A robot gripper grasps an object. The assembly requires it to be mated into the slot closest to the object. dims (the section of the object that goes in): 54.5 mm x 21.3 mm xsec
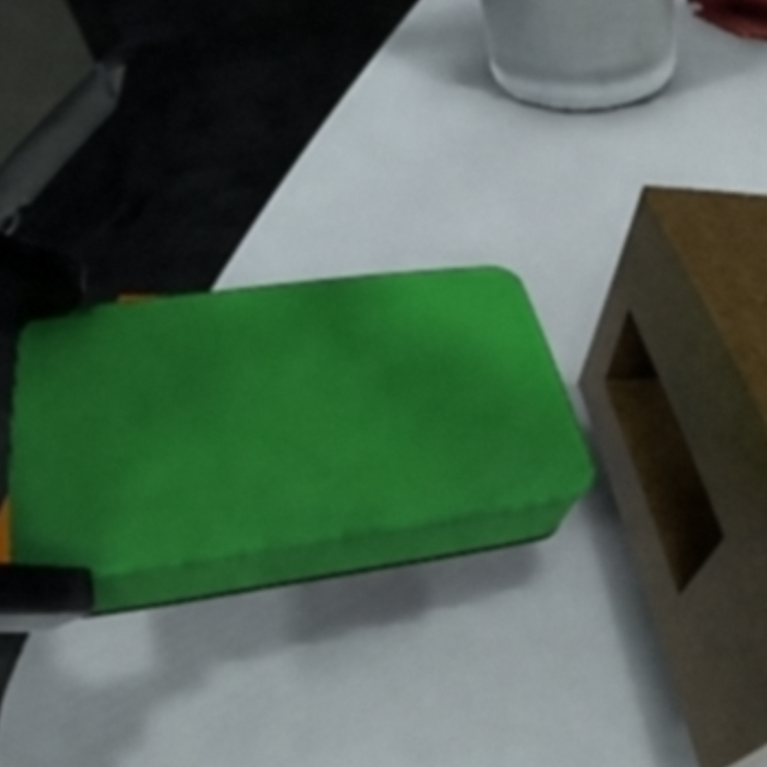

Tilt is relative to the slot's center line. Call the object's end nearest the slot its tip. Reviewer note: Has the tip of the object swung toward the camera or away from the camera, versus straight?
The tip has swung 6° away from the camera.
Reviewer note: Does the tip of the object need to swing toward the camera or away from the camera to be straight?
The tip needs to swing 6° toward the camera.
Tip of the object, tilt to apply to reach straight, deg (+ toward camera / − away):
6°
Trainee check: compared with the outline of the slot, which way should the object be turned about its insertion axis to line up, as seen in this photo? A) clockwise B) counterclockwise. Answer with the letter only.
B
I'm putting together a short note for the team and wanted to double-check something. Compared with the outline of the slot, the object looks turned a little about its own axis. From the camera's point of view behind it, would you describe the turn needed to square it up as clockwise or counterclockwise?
Counterclockwise
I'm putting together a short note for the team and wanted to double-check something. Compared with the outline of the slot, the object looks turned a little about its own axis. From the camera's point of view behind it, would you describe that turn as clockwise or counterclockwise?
Clockwise
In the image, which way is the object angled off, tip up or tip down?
Tip up
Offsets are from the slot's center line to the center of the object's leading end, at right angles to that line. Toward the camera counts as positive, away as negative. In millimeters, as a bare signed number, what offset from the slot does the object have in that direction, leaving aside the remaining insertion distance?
-12.7
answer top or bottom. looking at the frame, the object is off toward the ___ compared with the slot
top
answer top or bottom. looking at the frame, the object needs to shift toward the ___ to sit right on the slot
bottom
